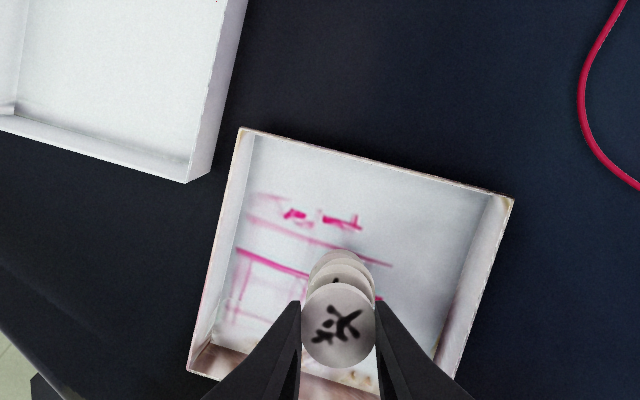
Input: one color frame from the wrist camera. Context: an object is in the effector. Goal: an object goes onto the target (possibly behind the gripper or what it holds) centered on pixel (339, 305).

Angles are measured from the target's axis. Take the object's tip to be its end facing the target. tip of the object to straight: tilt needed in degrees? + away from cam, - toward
-10°

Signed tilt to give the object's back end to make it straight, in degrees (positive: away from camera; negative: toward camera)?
+10°

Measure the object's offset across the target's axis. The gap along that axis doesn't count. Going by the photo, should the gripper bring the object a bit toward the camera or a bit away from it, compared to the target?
A bit toward the camera, 2.4 mm.

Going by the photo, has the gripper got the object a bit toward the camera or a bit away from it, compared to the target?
A bit away from the camera, 2.4 mm.

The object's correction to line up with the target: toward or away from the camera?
Toward
